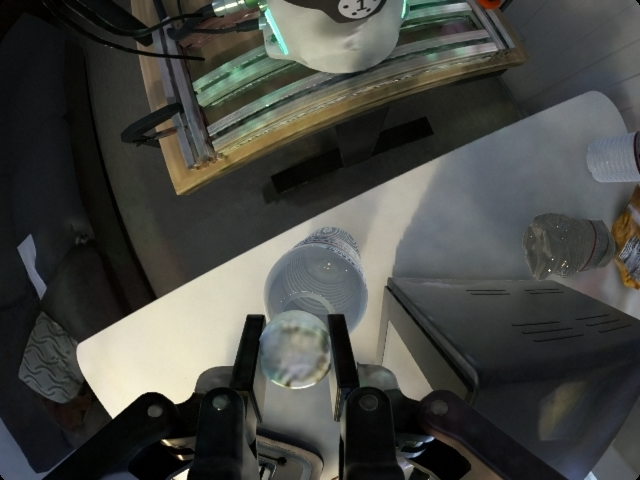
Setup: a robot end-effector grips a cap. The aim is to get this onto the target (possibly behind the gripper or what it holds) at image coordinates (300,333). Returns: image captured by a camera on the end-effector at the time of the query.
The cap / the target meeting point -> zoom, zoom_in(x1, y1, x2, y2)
zoom_in(250, 290, 360, 400)
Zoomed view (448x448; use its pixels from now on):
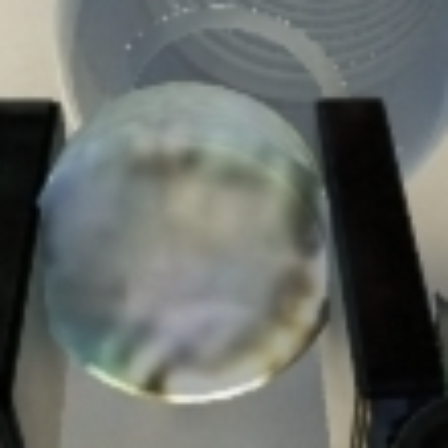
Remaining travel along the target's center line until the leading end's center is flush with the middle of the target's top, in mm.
13.4 mm
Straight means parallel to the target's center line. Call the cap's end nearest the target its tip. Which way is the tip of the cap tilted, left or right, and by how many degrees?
Left, 6.5 degrees
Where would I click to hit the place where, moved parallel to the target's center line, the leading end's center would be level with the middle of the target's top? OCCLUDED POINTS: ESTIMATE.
[209, 157]
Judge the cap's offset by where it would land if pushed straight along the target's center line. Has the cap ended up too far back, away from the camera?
No
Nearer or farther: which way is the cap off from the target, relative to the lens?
Nearer
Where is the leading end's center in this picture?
[186, 217]
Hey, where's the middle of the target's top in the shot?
[207, 175]
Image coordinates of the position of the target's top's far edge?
[173, 262]
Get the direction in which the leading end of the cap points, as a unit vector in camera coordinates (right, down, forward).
[-0.07, 0.02, 1.00]
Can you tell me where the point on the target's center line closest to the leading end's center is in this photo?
[183, 236]
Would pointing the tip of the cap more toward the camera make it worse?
No
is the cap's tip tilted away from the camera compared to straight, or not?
yes
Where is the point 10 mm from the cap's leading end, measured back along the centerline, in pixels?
[184, 256]
